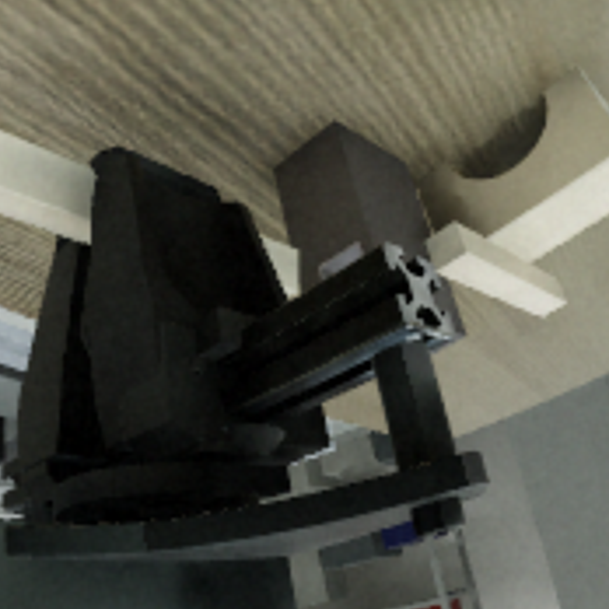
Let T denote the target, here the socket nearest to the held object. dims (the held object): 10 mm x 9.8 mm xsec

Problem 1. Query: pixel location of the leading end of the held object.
(282, 275)
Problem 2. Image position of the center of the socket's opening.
(344, 277)
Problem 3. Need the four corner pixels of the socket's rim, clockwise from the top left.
(321, 267), (357, 244), (369, 287), (332, 309)
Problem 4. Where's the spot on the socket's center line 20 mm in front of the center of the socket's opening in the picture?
(283, 255)
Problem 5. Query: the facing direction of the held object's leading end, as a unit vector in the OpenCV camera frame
[0.71, 0.33, 0.62]
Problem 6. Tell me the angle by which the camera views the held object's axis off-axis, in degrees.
48
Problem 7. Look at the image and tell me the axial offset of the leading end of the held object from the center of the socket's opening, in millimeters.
15.7
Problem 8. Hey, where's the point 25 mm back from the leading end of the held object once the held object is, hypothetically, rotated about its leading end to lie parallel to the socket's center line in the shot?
(190, 244)
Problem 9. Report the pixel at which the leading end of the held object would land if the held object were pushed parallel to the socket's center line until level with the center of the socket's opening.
(330, 291)
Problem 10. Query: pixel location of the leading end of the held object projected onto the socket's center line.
(297, 260)
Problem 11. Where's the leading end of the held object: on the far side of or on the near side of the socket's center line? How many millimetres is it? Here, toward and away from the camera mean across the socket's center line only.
2.9 mm to the far side
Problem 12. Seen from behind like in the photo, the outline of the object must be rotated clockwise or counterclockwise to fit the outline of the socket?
counterclockwise
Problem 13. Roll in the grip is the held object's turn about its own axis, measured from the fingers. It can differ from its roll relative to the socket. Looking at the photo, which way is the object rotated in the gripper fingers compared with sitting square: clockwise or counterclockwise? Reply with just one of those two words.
clockwise
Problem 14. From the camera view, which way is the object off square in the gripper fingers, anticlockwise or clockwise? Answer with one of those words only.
clockwise
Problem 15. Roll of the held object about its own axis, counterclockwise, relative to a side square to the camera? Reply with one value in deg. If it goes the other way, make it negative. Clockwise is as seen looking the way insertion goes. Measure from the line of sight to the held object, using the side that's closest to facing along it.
+26
